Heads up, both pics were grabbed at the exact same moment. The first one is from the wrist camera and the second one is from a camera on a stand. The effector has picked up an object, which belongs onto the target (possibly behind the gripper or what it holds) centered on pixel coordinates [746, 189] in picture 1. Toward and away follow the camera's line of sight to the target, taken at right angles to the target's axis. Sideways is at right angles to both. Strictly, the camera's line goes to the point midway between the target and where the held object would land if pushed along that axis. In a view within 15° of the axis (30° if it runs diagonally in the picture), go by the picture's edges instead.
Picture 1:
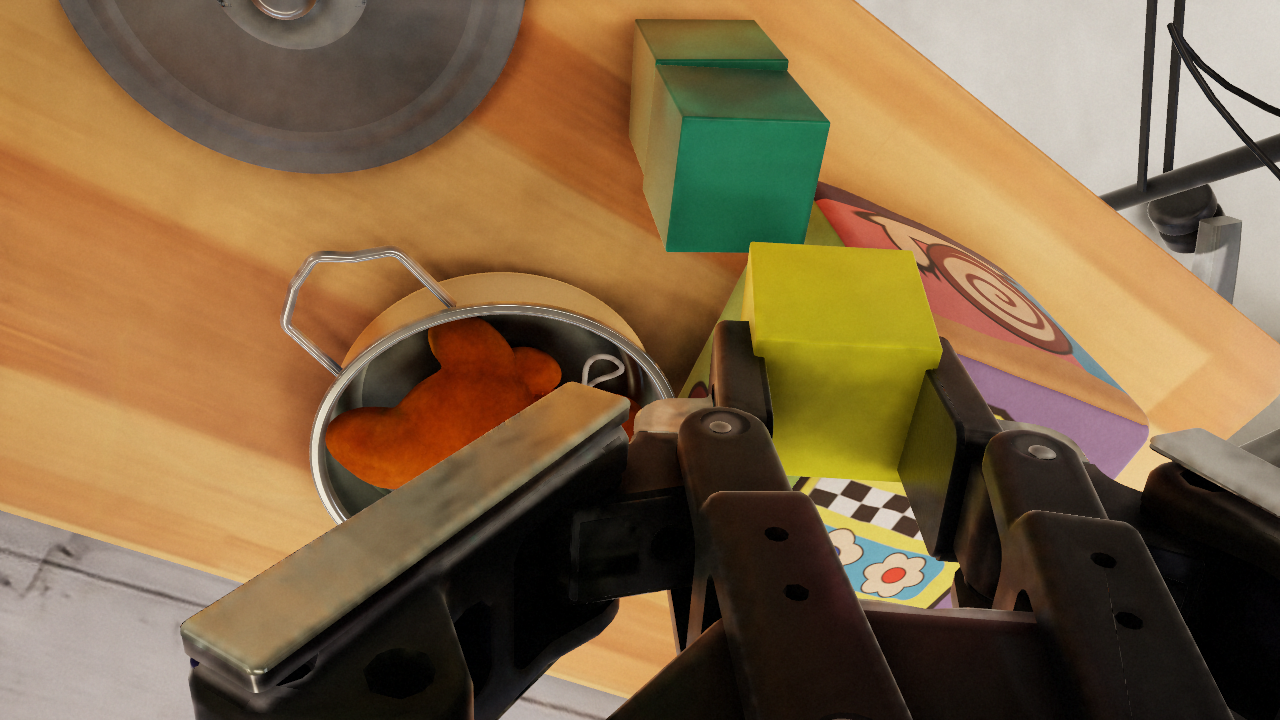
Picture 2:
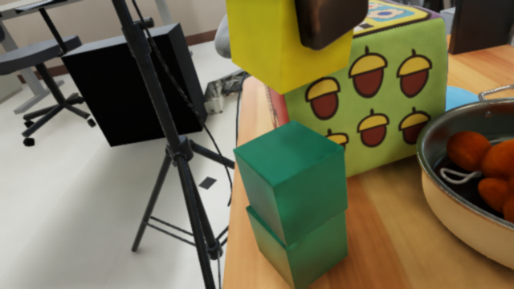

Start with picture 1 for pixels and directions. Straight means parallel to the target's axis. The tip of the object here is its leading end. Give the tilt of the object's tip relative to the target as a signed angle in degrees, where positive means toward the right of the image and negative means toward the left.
+12°

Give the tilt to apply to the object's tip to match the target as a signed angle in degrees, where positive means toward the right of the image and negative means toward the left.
-12°

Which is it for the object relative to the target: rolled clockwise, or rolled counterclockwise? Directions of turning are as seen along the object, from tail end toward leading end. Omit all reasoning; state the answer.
Counterclockwise

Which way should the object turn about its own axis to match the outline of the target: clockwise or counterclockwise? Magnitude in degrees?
Clockwise, 4 degrees

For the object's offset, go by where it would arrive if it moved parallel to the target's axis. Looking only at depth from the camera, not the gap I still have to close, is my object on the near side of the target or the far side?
It's on the far side.

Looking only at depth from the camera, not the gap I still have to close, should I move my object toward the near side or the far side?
Toward the near side.

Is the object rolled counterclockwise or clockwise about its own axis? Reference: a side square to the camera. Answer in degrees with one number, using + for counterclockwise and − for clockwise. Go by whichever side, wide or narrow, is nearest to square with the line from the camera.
-15
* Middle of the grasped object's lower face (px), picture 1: x=819, y=312
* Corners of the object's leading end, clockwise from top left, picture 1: x=750, y=241, x=913, y=250, x=881, y=377, x=734, y=369
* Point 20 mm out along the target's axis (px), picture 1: x=774, y=238
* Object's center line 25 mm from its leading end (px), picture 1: x=832, y=401
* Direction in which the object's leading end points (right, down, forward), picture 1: [0.06, -0.63, 0.77]
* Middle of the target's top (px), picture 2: x=284, y=147
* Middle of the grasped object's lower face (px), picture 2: x=288, y=64
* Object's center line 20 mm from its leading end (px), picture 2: x=290, y=4
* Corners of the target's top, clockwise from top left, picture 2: x=231, y=148, x=293, y=118, x=345, y=146, x=272, y=187
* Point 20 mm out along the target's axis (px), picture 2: x=274, y=97
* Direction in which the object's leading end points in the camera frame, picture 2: [0.04, 0.75, 0.66]
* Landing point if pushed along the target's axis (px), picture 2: x=297, y=124
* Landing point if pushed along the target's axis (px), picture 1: x=782, y=248

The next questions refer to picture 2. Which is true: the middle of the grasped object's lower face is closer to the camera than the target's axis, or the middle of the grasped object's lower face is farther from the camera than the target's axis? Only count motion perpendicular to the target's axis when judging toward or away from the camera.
Farther

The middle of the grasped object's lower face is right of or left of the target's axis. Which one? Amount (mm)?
Right, 6.3 mm
